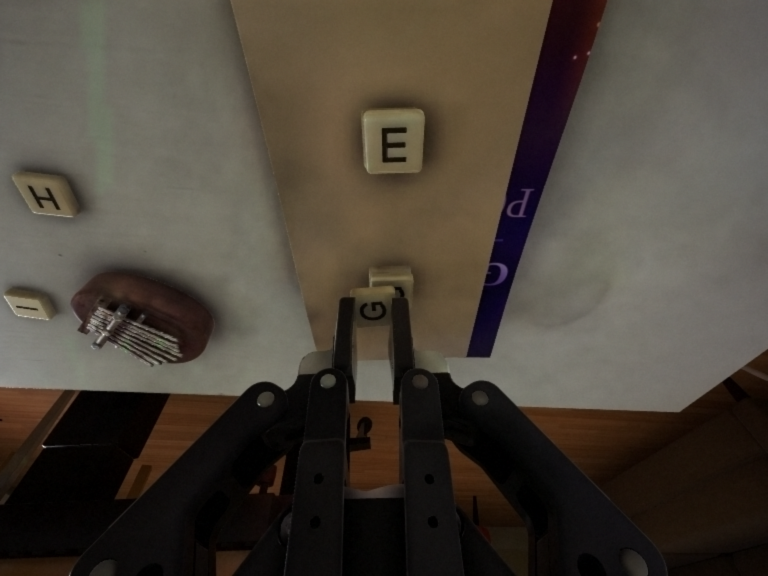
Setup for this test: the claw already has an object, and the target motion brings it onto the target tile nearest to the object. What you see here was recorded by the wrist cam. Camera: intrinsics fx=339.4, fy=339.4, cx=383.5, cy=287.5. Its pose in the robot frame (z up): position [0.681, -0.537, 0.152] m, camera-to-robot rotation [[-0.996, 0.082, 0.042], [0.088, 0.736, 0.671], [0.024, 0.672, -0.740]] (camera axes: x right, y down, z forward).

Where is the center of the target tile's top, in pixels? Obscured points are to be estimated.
(392, 296)
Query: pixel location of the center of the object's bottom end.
(374, 304)
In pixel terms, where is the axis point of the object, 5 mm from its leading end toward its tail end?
(374, 311)
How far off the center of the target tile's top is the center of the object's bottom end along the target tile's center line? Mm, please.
5.6 mm
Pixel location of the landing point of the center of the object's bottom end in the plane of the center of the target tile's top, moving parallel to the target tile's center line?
(374, 295)
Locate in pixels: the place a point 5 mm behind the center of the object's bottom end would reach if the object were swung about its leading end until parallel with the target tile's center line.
(374, 312)
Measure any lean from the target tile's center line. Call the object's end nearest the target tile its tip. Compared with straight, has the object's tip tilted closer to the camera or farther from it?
Farther from the camera.
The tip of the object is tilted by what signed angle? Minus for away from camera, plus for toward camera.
-6.4°
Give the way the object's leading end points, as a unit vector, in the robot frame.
[0.01, 0.11, -0.99]
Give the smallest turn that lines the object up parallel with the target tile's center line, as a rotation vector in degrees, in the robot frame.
[-6, 0, 0]
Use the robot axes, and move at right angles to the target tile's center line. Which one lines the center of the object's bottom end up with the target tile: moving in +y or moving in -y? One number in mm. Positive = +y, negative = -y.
1.3
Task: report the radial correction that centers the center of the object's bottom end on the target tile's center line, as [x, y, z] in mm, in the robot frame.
[-8.2, 1.3, 0.0]
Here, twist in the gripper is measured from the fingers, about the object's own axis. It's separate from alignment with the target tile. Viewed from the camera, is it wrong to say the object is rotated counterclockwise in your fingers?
No
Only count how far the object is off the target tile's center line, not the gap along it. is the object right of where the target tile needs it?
no
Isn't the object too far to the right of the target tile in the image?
No
